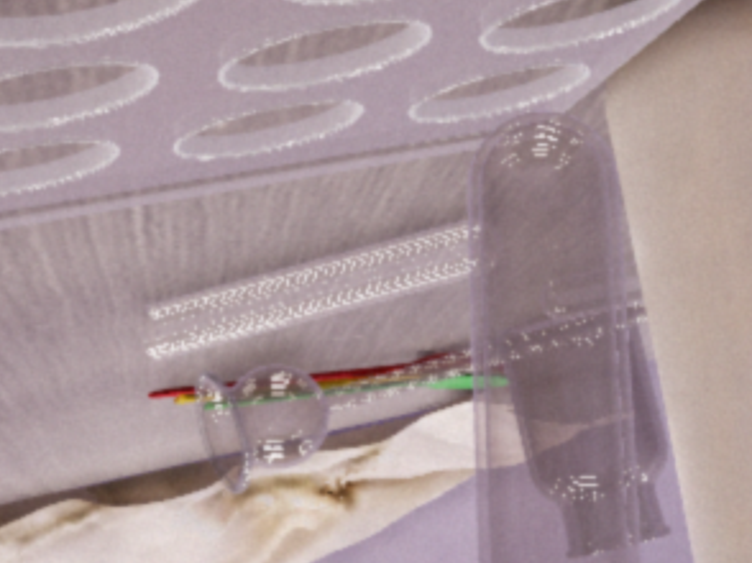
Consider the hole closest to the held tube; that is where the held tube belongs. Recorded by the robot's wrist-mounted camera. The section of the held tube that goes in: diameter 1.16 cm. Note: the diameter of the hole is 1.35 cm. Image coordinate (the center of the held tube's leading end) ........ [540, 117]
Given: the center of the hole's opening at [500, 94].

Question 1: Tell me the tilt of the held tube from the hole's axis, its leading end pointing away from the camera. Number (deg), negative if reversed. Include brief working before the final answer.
If it were straight, the held tube would be seen about 79° from end-on
It's seen about 66° from end-on
Its rear end leans 79 - 66 = 13° toward the camera, so its leading end points away from the camera
Answer: +13

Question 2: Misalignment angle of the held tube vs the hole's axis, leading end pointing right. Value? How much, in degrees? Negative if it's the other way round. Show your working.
Leading end at [540, 117]
30 mm back along its center line: [556, 497]
If it were straight, that would be at [632, 497]
The difference has a component of 72.7 px left
At about 13.51 px/mm, that's 72.7 / 13.51 = 5.4 mm
Its rear end leans asin(5.4 / 30) = 10° that way, so its leading end points right
Answer: +10

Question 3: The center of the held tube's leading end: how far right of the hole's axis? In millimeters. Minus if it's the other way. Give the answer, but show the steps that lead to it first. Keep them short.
Leading end at [540, 117], hole at [500, 94]
Gap along the axis ≈ 2.8 mm
Pushed straight in, it lands at [531, 82]
Its miss has a component of 33.6 px right
Scale that way ≈ 12.91 px/mm
Offset = 33.6 / 12.91 = 2.6 mm
Answer: +2.6

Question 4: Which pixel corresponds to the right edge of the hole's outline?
[586, 73]

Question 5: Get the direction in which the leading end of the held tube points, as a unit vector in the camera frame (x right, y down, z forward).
[-0.04, -0.95, 0.31]

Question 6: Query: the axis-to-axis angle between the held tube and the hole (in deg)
17 degrees
